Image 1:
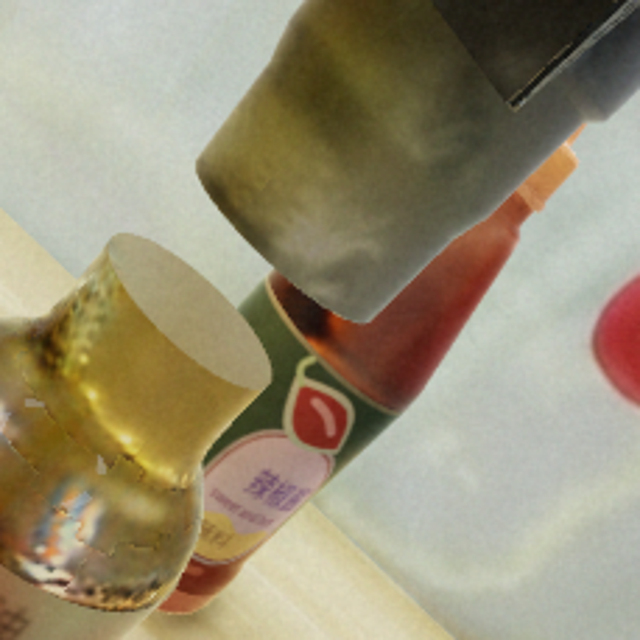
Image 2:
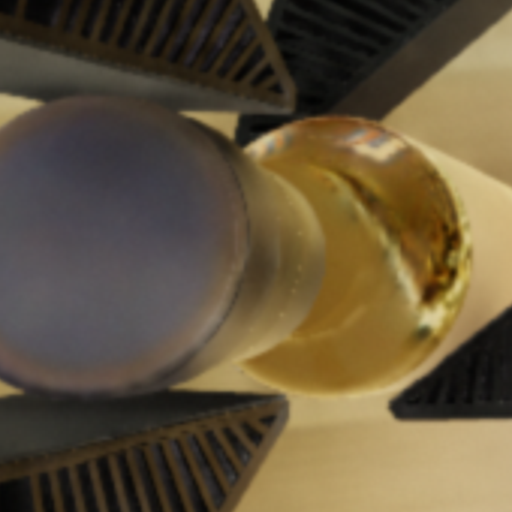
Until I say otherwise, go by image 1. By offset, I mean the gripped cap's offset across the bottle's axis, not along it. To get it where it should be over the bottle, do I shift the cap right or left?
left

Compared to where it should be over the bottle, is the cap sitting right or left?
right

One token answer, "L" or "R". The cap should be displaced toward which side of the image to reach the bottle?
L

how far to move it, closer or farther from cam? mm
closer, 2.2 mm

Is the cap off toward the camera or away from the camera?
away from the camera

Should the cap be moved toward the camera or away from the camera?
toward the camera
